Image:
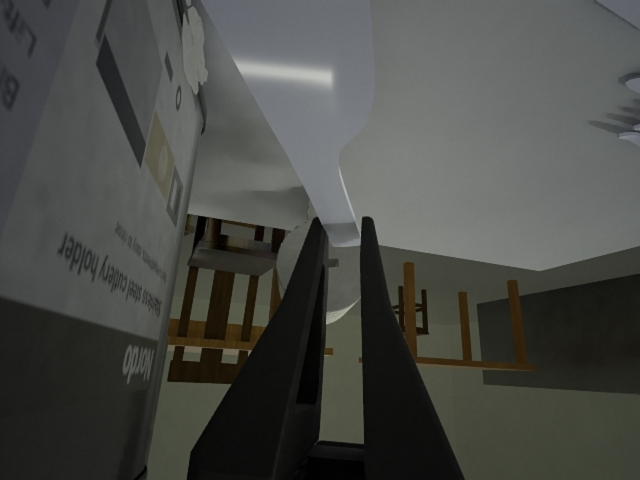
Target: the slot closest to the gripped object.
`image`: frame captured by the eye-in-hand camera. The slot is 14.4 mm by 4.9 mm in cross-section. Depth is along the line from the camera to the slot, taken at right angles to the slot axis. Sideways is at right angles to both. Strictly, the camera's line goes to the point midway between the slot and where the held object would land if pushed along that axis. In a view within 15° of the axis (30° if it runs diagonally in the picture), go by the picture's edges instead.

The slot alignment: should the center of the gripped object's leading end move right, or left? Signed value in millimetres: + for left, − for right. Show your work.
Leading end at [347, 244], slot at [325, 263]
Gap along the axis ≈ 41.4 mm
Pushed straight in, it lands at [336, 269]
Its miss has a component of 12.4 px right
Scale that way ≈ 1.94 px/mm
Offset = 12.4 / 1.94 = 6.4 mm
So: +6.4
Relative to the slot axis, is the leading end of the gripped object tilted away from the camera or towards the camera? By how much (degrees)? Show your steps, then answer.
Leading end at [347, 244]
50 mm back along its center line: [336, 205]
If it were straight, that would be at [372, 190]
The difference has a component of 25.1 px towards the camera
At about 3.14 px/mm, that's 25.1 / 3.14 = 8.0 mm
Its tail end leans asin(8.0 / 50) = 9° that way, so its leading end points away from the camera
So: away, 9 degrees
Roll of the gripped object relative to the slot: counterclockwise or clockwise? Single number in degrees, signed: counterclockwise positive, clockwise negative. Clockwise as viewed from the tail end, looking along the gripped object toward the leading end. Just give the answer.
-1
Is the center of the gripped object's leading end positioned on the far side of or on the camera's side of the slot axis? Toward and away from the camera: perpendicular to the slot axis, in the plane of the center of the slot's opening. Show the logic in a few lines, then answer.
Leading end at [347, 244], slot at [325, 263]
Gap along the axis ≈ 41.4 mm
Pushed straight in, it lands at [336, 269]
Its miss has a component of 1.6 px towards the camera
Scale that way ≈ 1.87 px/mm
Offset = 1.6 / 1.87 = 0.9 mm
So: camera's side
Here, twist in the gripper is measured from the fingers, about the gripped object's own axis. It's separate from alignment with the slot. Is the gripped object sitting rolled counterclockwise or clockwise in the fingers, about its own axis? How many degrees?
counterclockwise, 5 degrees
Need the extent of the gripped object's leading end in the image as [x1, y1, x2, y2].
[335, 241, 359, 247]
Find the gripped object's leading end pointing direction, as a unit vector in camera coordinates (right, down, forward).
[0.13, 0.23, 0.96]
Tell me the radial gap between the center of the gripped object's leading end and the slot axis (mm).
6.4 mm
